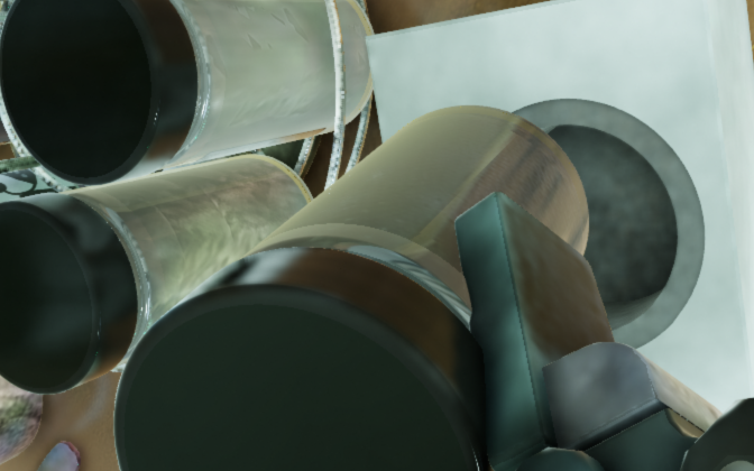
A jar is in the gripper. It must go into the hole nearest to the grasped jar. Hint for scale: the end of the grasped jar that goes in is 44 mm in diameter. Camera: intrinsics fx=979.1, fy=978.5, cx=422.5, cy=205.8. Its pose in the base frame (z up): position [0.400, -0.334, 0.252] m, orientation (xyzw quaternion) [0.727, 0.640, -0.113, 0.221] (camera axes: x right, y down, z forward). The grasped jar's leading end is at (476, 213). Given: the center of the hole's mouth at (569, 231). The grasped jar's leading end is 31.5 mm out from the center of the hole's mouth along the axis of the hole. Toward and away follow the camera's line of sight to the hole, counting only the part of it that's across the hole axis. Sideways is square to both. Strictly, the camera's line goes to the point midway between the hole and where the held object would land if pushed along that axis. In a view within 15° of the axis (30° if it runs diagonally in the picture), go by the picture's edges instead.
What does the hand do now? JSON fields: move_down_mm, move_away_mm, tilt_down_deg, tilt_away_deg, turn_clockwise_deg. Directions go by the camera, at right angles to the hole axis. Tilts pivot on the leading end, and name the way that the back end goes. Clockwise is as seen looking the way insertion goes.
{"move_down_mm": 12.4, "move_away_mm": -2.4, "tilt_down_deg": -12, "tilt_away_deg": 5, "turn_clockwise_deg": 0}

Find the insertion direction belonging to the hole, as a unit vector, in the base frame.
[0.00, 0.00, -1.00]

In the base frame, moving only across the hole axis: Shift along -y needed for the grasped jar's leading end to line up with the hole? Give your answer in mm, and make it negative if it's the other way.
-7

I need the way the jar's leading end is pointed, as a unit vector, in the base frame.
[-0.16, -0.15, -0.98]

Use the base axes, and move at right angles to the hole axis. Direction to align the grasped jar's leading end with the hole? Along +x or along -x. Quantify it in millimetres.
+x, 11 mm

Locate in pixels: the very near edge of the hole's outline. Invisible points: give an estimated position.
(663, 182)

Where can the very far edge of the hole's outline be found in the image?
(484, 275)

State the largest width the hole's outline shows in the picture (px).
216 px

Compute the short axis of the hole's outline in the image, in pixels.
199 px

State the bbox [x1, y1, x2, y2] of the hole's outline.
[471, 125, 677, 335]

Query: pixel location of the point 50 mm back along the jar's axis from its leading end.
(399, 321)

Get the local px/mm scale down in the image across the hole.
4.6

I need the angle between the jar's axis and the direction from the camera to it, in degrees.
23 deg

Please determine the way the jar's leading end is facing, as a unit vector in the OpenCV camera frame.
[0.28, -0.31, 0.91]

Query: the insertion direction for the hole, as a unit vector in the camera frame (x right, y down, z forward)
[0.45, -0.18, 0.88]

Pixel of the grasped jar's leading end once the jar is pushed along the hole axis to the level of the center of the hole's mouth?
(533, 187)

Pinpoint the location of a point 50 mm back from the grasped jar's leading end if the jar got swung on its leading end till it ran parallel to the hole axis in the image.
(342, 274)
